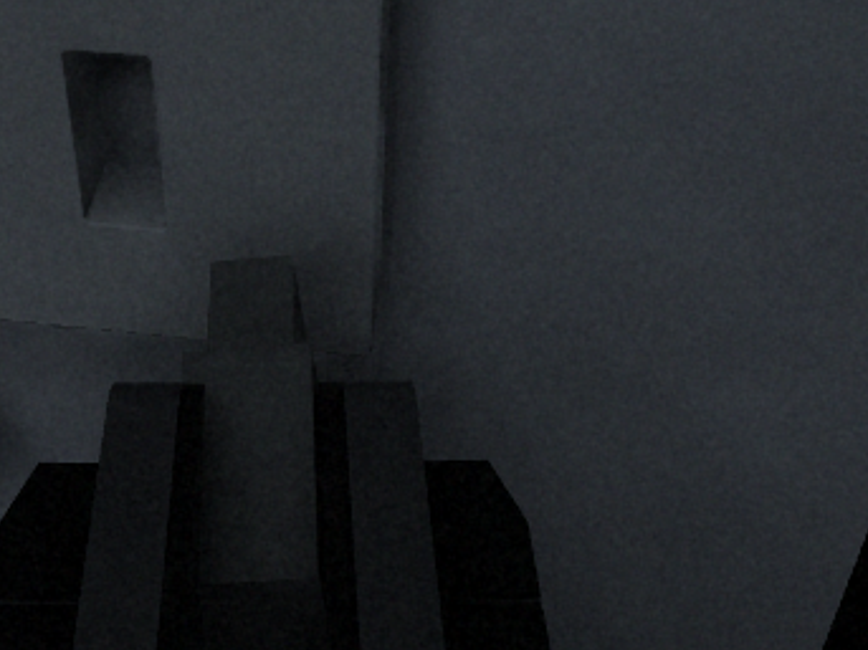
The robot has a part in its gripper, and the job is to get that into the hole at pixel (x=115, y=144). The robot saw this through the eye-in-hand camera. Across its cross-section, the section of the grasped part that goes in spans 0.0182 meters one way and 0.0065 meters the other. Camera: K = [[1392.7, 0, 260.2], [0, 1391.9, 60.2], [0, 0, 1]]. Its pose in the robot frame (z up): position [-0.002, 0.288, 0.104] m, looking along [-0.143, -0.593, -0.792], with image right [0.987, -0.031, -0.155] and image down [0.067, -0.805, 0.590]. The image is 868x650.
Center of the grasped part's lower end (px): x=266, y=333
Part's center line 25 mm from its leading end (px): x=263, y=612
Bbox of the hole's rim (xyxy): [60, 50, 166, 230]
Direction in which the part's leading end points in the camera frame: [0.01, -0.62, 0.79]
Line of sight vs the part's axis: 49.3°
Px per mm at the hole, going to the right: 11.5
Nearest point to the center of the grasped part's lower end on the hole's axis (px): x=82, y=232
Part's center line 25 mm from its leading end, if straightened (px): x=212, y=603
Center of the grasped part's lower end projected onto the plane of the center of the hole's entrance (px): x=285, y=241

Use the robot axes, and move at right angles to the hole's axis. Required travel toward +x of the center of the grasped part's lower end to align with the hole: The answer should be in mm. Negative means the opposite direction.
-15

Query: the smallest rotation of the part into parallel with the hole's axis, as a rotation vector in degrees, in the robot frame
[-2, -8, 0]

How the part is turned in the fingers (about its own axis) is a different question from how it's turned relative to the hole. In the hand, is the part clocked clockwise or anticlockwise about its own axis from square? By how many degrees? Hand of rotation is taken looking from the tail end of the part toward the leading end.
Anticlockwise, 6.3°

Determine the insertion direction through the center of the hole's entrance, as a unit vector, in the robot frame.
[0.00, 0.00, -1.00]

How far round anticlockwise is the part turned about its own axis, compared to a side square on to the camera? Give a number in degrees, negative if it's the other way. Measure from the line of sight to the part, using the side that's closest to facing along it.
8.0

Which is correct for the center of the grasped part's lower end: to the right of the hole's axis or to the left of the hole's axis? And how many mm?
Right, 17 mm

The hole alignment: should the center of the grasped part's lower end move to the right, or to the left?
Left

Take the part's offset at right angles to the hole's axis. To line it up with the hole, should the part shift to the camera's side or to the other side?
the camera's side

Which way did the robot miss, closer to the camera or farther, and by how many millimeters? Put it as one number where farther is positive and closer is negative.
+6 mm

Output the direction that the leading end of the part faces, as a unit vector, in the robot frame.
[-0.14, 0.03, -0.99]

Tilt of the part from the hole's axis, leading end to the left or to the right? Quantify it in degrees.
Left, 8.3°

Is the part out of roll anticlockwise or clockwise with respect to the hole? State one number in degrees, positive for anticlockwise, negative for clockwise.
6.0

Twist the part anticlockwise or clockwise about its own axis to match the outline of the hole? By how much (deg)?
Clockwise, 6.0°
